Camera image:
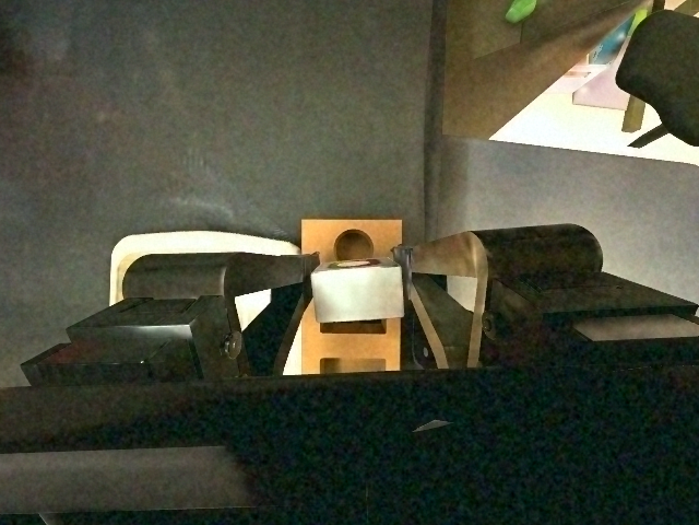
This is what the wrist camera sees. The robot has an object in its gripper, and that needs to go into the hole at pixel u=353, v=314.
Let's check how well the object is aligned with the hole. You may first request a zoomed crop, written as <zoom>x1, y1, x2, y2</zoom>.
<zoom>270, 170, 470, 370</zoom>
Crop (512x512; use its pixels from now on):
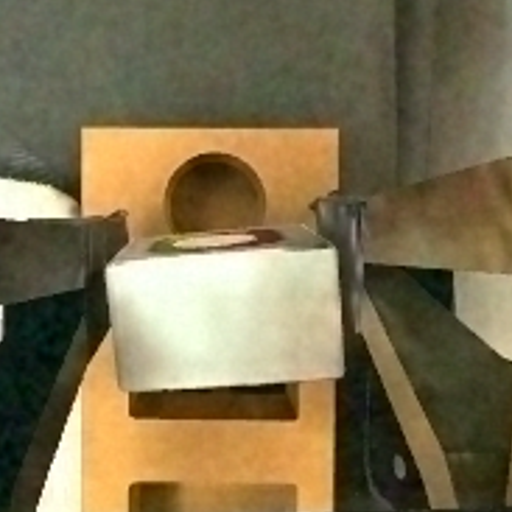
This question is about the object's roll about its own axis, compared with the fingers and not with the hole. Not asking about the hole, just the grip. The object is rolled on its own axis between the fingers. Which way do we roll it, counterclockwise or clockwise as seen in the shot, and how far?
Clockwise, 2.0°
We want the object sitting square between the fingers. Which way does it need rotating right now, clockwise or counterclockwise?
It needs rotating clockwise, by 2.0°.
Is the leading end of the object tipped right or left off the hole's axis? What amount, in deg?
right, 0.7°
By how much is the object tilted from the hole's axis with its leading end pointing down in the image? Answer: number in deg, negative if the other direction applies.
-5.7
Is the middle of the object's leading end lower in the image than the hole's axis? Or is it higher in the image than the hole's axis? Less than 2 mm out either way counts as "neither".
higher
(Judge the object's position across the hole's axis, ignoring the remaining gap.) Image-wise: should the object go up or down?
Down
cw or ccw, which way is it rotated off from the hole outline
ccw
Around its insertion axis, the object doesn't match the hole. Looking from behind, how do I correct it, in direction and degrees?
Clockwise by 5.5°
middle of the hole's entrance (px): (213, 369)
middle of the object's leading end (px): (221, 277)
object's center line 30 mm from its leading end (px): (222, 312)
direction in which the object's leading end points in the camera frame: [0.02, -0.13, 0.99]
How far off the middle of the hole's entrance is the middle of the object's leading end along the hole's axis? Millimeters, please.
Hard to tell from nearly end-on: roughly 0 to 12 mm. A side view would settle it.
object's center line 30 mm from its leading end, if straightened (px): (224, 294)
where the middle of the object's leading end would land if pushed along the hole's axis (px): (220, 273)
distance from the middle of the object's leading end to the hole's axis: 22.8 mm
